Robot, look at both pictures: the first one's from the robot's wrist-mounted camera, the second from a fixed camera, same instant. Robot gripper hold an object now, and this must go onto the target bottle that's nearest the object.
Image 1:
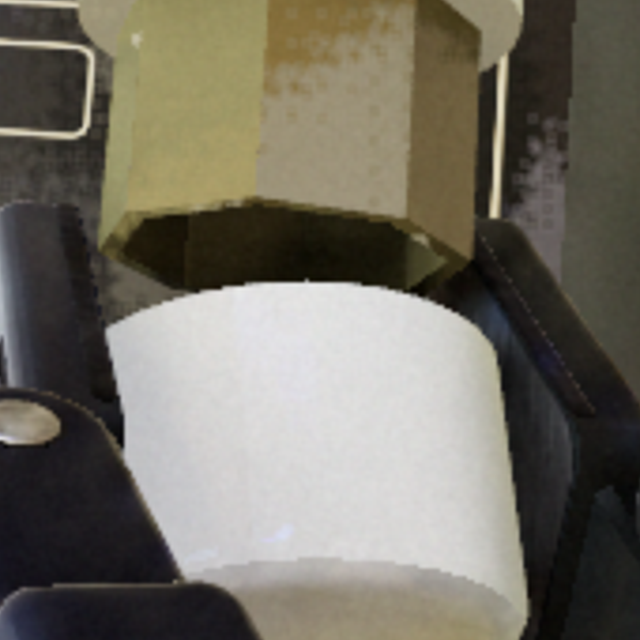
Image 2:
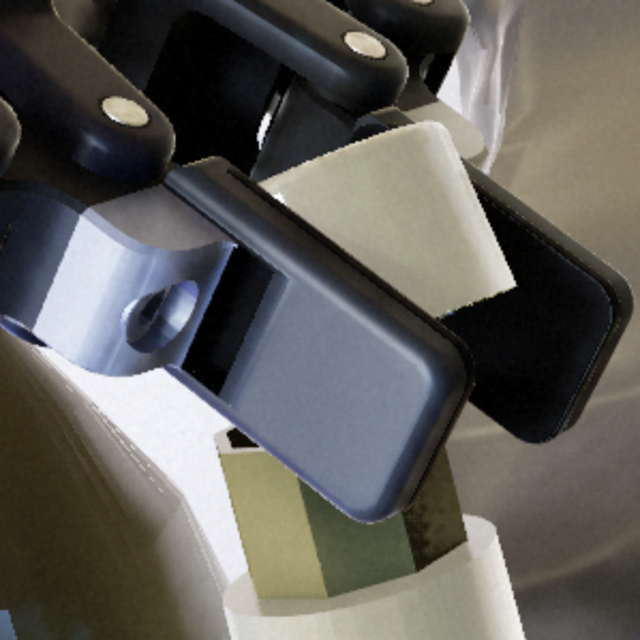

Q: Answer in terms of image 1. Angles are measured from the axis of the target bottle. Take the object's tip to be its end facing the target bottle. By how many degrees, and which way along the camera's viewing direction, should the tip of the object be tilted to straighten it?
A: 13° toward the camera
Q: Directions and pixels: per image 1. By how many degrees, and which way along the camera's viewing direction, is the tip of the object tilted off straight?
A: 13° away from the camera
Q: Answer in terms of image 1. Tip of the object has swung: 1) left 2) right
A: 1
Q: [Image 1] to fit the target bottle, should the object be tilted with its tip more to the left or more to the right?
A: right
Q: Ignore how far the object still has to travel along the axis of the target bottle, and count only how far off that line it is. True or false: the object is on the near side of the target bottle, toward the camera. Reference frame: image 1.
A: False
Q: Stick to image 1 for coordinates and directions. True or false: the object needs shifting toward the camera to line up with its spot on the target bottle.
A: True
